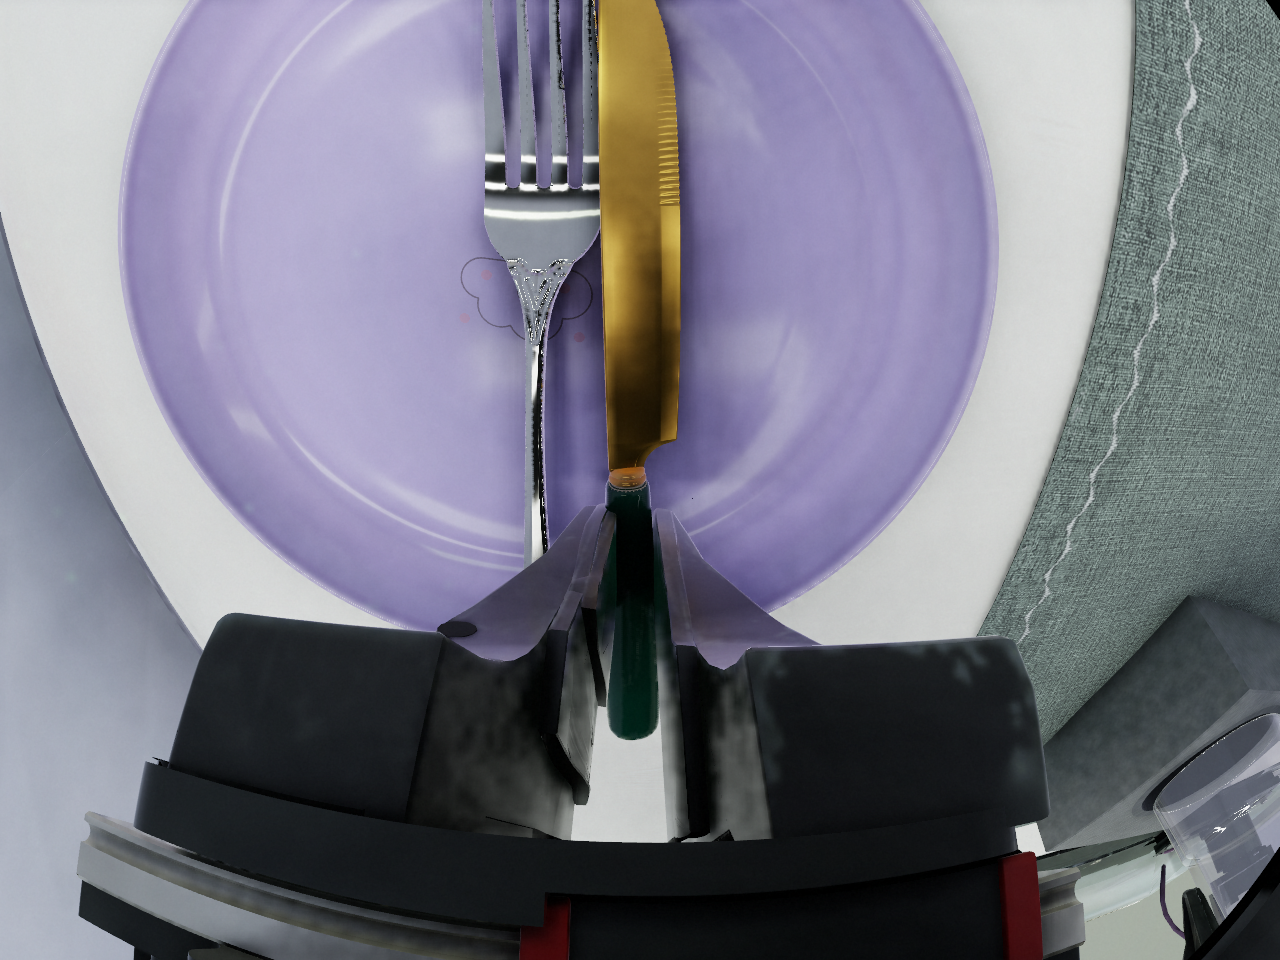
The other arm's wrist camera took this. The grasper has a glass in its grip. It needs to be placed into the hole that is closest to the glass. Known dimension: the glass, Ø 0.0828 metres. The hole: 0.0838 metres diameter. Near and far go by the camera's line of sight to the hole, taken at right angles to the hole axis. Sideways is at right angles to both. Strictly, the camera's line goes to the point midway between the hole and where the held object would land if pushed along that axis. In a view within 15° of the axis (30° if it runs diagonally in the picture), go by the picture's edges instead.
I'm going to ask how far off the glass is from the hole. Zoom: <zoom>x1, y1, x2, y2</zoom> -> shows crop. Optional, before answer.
<zoom>1010, 620, 1280, 890</zoom>
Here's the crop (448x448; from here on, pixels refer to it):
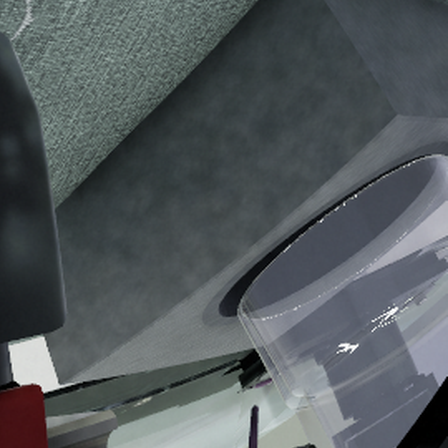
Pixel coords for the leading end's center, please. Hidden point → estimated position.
(347, 243)
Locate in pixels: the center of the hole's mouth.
(331, 242)
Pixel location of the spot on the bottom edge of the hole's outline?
(220, 315)
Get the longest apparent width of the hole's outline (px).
266 px
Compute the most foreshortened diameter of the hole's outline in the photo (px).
53 px
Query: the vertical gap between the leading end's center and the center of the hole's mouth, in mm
3 mm
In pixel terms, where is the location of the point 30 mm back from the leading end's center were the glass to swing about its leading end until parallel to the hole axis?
(384, 323)
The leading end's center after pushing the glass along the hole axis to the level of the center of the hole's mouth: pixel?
(343, 235)
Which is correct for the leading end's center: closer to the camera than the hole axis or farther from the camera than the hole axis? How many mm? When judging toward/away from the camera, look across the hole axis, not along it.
Hard to tell from this view: probably between 1 mm closer and 10 mm farther. I'd look again from closer, or from another side.
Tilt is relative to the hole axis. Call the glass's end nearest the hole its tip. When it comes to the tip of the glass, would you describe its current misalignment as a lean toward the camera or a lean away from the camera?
Away
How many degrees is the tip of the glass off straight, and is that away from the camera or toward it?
4°, away from the camera
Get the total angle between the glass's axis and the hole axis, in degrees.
4 degrees
